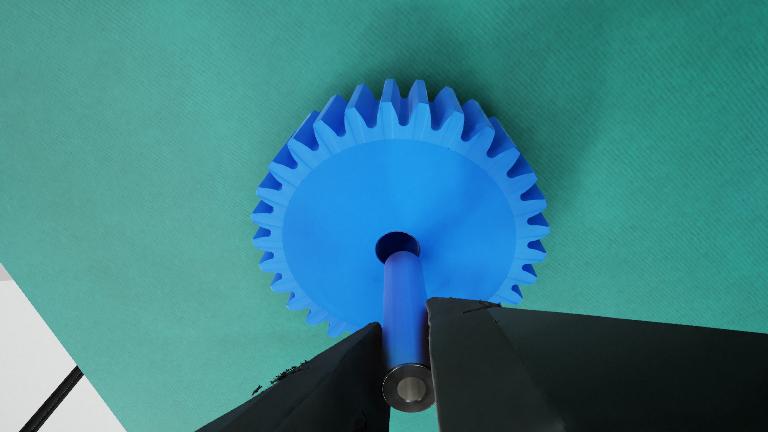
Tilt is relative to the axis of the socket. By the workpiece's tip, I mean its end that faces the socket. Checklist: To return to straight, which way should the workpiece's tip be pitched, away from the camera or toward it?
The tip should be pitched 11° toward the camera.
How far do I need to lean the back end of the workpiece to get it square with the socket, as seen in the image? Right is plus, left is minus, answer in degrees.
-2°
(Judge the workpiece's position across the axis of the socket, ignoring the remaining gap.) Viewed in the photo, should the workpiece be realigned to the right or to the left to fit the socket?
Left
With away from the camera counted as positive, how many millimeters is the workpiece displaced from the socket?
2.6 mm
